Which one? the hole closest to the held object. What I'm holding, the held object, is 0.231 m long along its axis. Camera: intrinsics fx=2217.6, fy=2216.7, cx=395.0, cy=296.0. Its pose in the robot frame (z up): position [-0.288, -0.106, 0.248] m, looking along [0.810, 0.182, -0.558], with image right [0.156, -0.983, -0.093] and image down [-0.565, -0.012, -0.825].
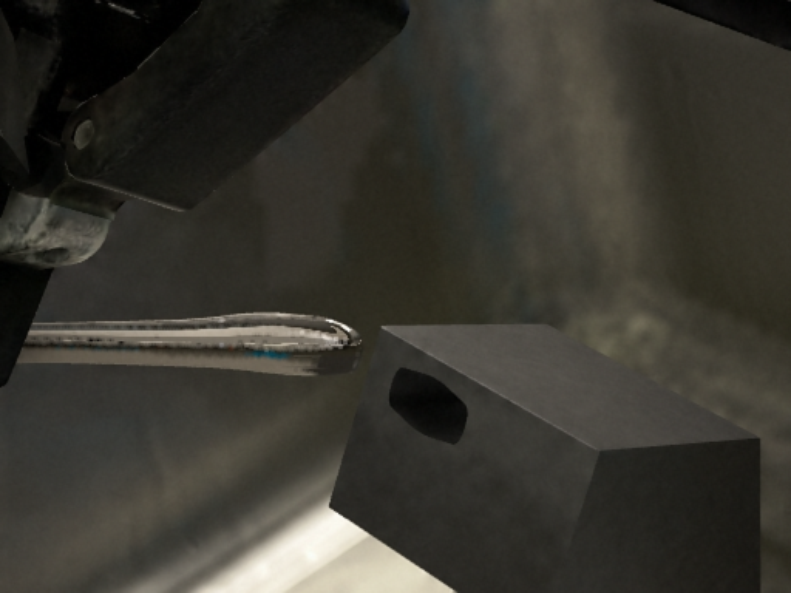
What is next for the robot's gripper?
Shift the held object 14 mm down in the image and 4 mm towards the camera. Then guide it straight in.
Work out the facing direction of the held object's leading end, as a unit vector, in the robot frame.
[0.69, -0.53, -0.49]
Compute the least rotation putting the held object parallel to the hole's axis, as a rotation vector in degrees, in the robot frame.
[-1, -1, 0]
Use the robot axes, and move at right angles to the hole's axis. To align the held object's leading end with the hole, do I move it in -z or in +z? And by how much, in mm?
-z, 10 mm
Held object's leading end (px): (349, 344)
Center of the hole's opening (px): (427, 405)
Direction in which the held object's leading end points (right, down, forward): [0.68, 0.02, 0.73]
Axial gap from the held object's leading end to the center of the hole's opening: 20 mm
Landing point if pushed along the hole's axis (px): (412, 342)
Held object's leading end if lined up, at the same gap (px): (364, 408)
